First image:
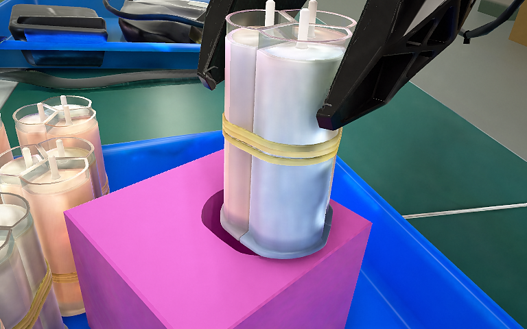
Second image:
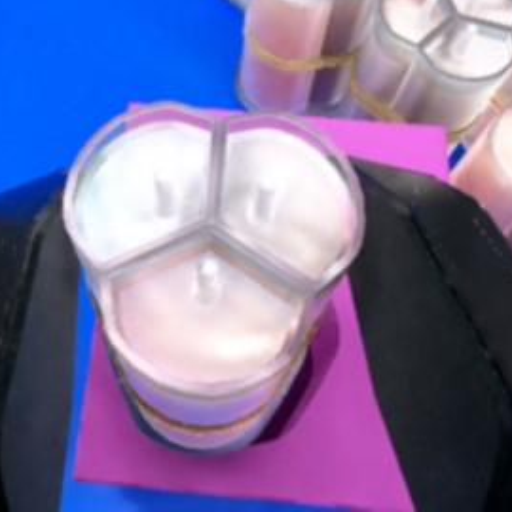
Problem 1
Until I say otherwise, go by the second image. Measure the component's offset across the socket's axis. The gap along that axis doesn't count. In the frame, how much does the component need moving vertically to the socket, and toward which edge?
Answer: 1.9 mm, toward the top edge
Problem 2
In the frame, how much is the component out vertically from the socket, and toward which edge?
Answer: 1.9 mm, toward the bottom edge
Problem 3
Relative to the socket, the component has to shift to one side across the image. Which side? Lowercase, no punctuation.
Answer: right
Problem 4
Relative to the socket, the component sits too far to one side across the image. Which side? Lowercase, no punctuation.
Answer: left
